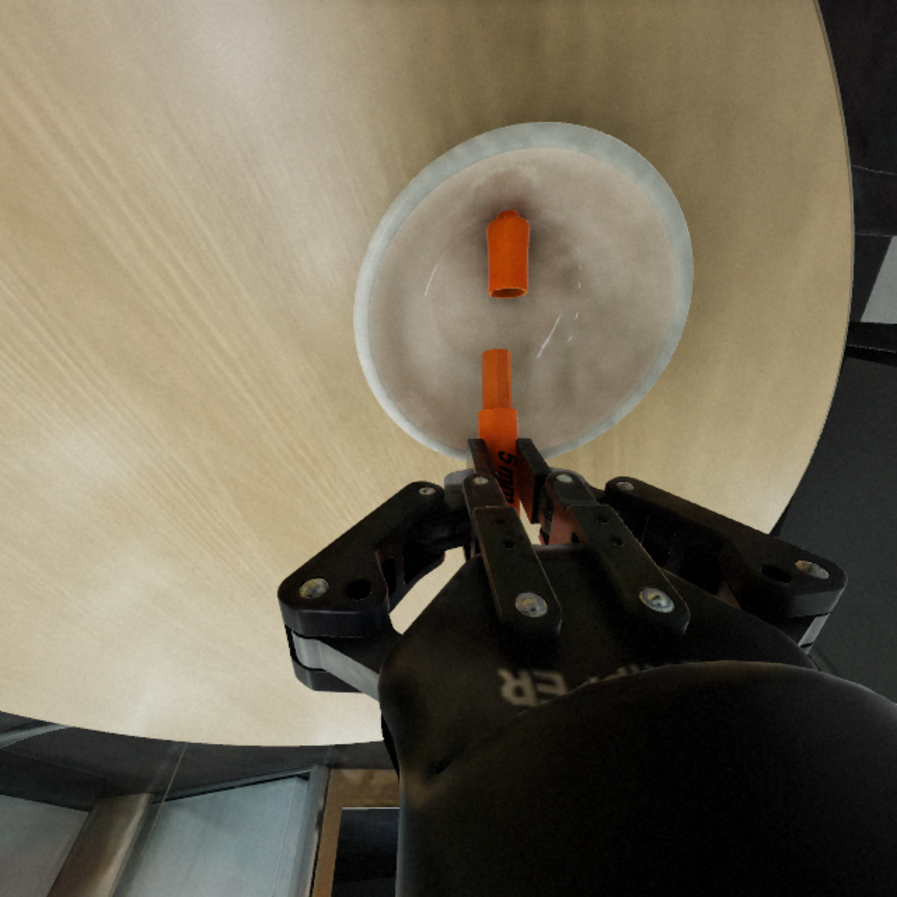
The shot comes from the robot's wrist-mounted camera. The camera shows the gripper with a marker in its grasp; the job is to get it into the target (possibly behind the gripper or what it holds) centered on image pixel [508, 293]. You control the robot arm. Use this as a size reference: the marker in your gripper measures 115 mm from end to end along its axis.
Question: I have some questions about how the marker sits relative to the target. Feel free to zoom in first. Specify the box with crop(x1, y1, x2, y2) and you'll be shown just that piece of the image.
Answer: crop(390, 220, 590, 420)
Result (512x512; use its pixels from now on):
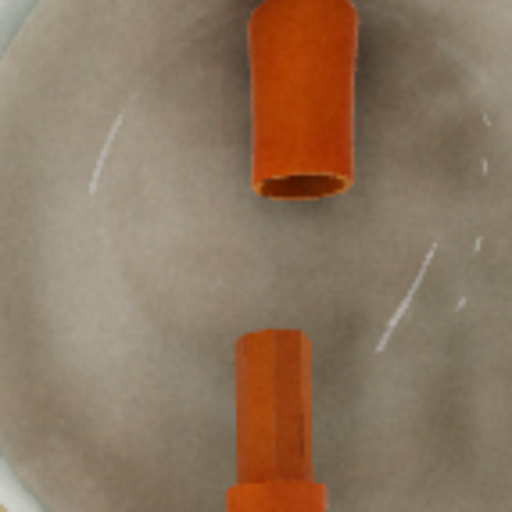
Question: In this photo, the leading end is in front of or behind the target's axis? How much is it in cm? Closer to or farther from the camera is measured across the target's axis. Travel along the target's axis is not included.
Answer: Hard to tell from this view: probably between 0.30 cm in front and 0.70 cm behind. A closer look or another angle would help.
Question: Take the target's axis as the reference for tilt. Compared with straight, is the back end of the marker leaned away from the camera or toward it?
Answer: Toward the camera
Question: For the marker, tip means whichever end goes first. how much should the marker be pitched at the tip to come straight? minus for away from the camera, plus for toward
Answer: +11°
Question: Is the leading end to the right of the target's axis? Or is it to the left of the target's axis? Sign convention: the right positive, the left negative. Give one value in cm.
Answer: -0.53
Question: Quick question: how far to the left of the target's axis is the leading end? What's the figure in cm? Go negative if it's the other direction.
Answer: +0.53
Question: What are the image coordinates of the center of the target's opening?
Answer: [302, 187]
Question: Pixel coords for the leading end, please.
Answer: [272, 340]
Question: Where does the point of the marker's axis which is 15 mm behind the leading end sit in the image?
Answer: [273, 422]
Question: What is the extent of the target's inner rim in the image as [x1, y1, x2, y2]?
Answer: [259, 174, 345, 198]
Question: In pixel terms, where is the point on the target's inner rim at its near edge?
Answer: [303, 174]
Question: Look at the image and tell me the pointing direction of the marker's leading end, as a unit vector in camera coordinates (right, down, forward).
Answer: [-0.01, -1.00, 0.07]
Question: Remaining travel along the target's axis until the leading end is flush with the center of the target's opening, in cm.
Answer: 2.57 cm
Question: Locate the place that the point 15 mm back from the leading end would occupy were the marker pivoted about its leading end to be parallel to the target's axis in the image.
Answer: [272, 424]
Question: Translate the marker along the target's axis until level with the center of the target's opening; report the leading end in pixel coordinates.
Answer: [271, 192]
